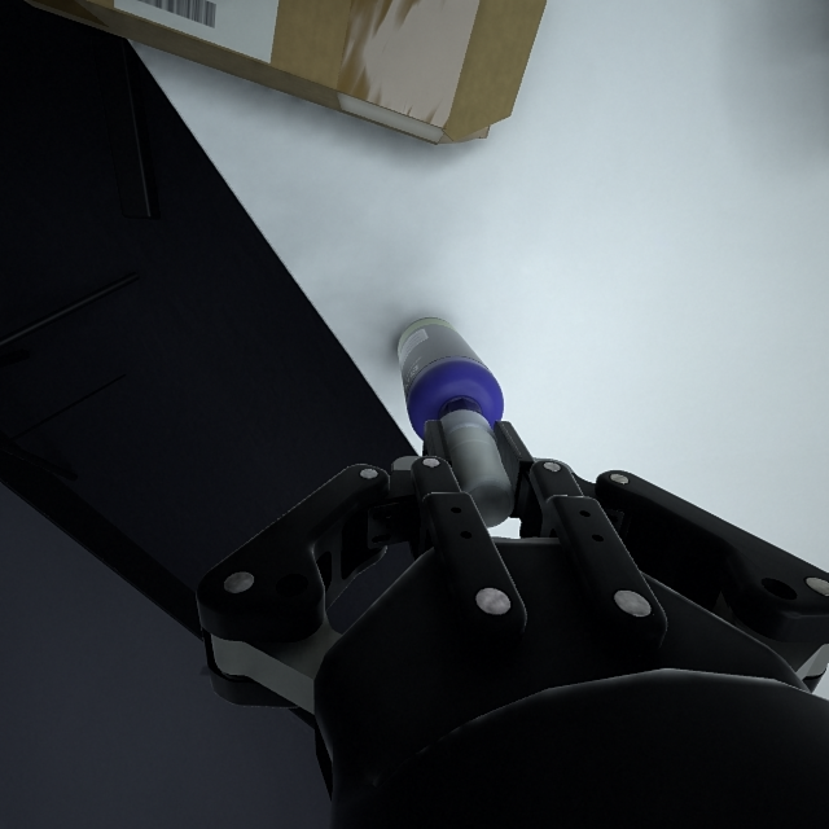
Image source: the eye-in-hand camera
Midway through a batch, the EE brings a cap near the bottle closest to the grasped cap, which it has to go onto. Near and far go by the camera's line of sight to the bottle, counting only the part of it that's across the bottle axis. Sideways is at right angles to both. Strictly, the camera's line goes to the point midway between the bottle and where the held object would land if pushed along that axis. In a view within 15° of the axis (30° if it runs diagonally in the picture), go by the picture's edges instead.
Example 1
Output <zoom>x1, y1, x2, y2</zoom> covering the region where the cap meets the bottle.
<zoom>360, 370, 530, 540</zoom>
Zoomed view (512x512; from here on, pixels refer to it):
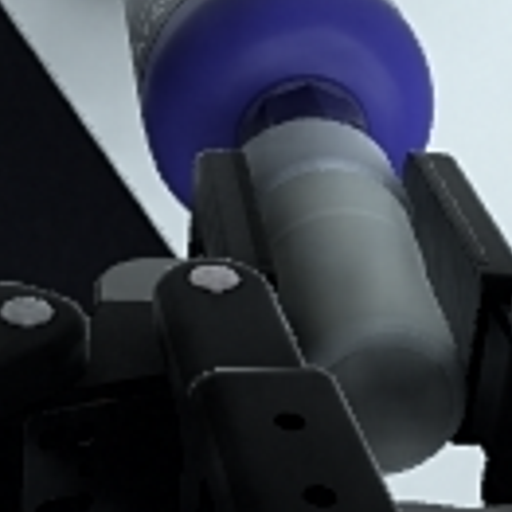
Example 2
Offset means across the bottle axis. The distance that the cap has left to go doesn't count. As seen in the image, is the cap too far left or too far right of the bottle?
Too far left
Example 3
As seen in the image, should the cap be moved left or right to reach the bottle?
Right
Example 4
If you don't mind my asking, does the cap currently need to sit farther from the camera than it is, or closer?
farther
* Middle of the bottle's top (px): (315, 168)
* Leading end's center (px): (306, 201)
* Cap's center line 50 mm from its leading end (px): (378, 401)
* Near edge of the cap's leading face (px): (273, 124)
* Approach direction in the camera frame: [-0.07, -0.38, 0.92]
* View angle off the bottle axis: 26.2°
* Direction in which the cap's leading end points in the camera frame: [-0.05, -0.37, 0.93]
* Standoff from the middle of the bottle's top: 16.6 mm
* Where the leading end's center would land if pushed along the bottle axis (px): (287, 154)
